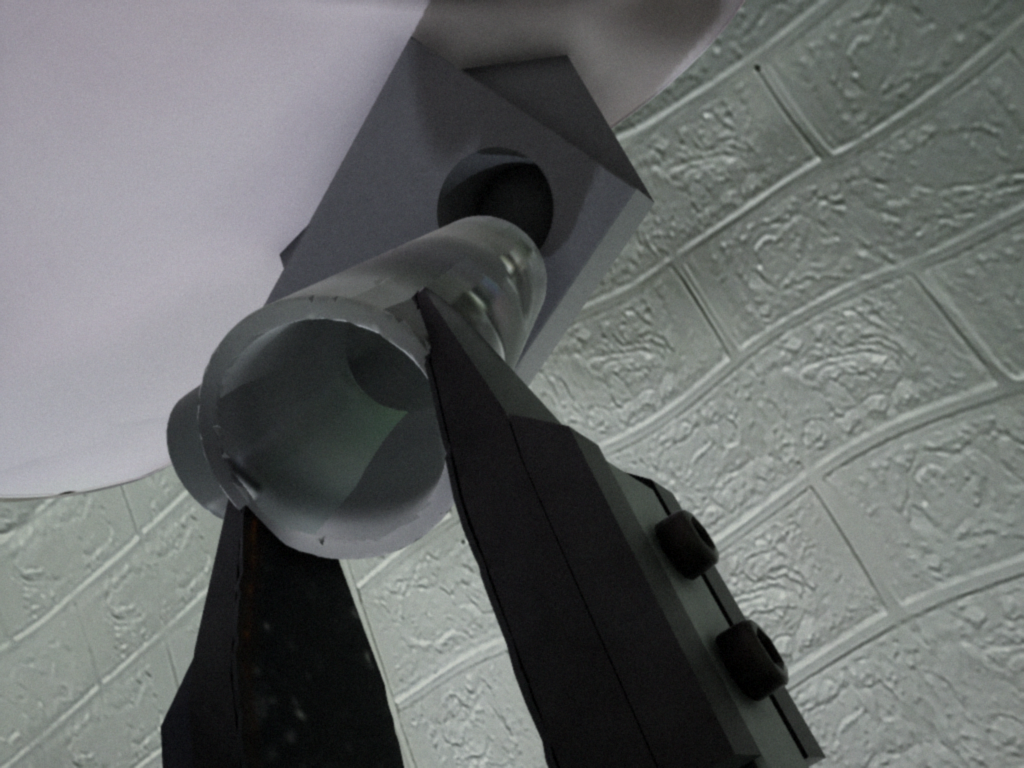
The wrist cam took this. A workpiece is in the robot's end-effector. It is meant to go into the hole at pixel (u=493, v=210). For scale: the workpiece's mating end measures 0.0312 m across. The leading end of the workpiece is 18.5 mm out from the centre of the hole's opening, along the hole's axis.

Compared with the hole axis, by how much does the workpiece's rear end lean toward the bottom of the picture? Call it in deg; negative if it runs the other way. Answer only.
8

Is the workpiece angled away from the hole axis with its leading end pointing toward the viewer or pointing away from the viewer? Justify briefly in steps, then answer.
Leading end at [483, 280]
50 mm back along its center line: [439, 324]
If it were straight, that would be at [387, 277]
The difference has a component of 54.3 px toward the viewer
At about 5.06 px/mm, that's 54.3 / 5.06 = 10.7 mm
Its rear end leans asin(10.7 / 50) = 12° that way, so its leading end points away from the viewer
So: Away

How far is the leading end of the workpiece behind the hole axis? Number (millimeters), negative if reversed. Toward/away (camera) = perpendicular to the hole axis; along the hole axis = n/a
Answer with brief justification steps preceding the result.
Leading end at [483, 280], hole at [493, 210]
Gap along the axis ≈ 18.5 mm
Pushed straight in, it lands at [507, 281]
Its miss has a component of 24.5 px toward the viewer
Scale that way ≈ 3.55 px/mm
Offset = 24.5 / 3.55 = 6.9 mm
So: -6.9

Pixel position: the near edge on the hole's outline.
[552, 219]

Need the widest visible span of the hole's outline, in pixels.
126

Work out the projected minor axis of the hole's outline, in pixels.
115

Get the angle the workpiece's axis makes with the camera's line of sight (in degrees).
13

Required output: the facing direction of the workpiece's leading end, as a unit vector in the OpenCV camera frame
[0.12, -0.29, 0.95]

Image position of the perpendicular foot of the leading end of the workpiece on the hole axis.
[468, 203]
